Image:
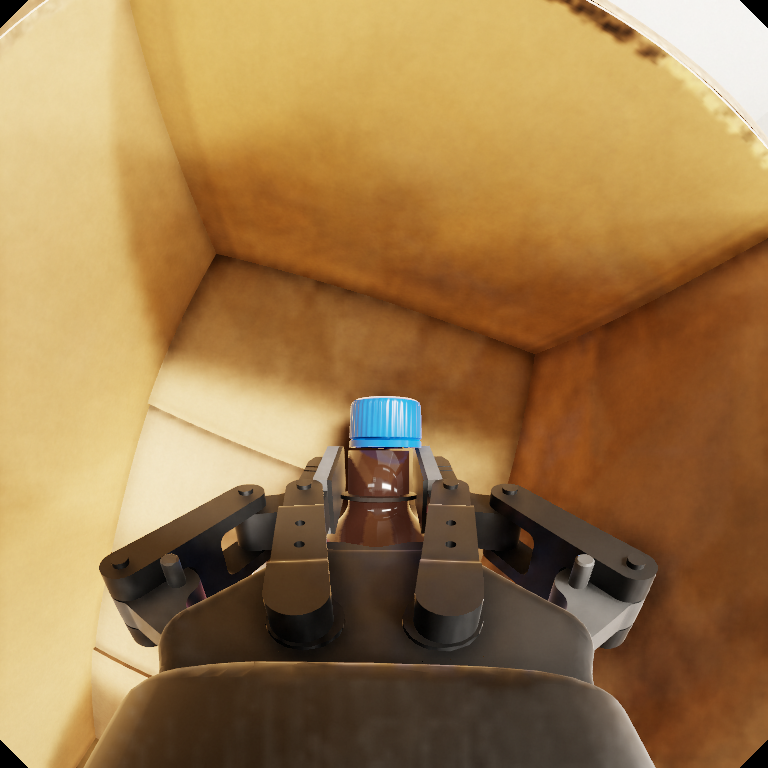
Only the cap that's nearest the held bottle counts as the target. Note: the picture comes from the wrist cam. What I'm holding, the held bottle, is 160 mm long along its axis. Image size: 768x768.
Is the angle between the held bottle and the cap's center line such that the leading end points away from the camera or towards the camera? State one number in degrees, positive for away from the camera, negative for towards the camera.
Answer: 0
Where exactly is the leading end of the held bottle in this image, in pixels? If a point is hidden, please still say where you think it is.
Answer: (378, 450)
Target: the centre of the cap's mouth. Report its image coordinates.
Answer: (385, 447)
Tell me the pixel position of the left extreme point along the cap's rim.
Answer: (354, 447)
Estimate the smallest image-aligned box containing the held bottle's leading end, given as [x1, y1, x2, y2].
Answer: [348, 450, 409, 451]
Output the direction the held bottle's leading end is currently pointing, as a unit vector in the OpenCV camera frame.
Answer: [0.00, -0.98, 0.20]
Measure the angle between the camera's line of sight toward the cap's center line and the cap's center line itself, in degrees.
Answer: 89 deg
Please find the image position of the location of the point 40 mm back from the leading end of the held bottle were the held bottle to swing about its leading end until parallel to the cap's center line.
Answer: (377, 544)
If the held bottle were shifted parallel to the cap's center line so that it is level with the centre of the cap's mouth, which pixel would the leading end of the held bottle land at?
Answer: (378, 447)
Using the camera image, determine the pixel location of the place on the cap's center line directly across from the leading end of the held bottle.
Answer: (385, 450)
